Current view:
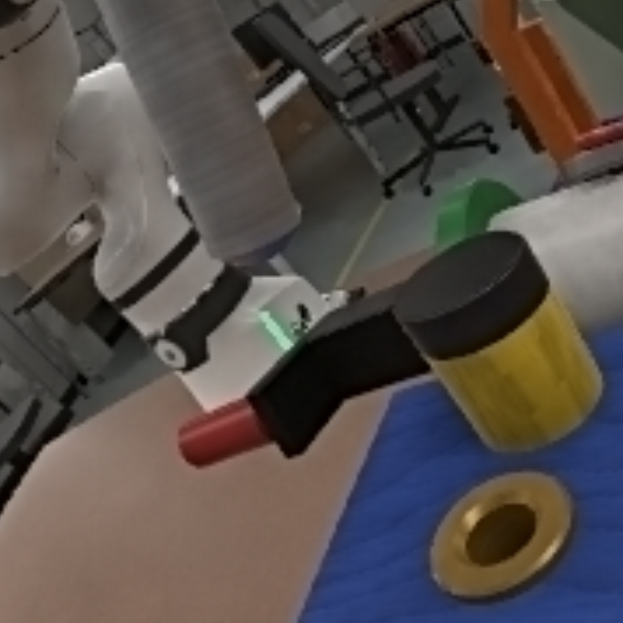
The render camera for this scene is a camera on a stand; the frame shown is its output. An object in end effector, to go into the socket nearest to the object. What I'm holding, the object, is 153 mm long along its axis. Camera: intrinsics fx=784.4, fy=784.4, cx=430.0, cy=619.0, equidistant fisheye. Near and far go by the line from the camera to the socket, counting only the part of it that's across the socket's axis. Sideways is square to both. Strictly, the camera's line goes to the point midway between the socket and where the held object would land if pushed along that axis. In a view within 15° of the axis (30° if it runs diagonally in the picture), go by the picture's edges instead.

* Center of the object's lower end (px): x=262, y=253
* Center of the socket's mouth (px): x=496, y=528
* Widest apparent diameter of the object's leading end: 90 px
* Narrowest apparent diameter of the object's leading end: 26 px
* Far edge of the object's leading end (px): x=255, y=243
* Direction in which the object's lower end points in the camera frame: [0.26, 0.64, 0.72]
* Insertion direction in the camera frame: [0.51, 0.55, 0.66]
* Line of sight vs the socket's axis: 51°

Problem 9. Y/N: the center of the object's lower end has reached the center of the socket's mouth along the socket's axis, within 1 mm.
No
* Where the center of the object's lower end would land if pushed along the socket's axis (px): x=483, y=533
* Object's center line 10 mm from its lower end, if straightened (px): x=187, y=163

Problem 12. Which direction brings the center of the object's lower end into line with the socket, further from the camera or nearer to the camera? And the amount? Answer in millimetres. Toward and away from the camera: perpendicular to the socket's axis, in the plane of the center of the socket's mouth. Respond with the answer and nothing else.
0.6 mm nearer
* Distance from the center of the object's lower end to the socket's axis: 1.6 mm
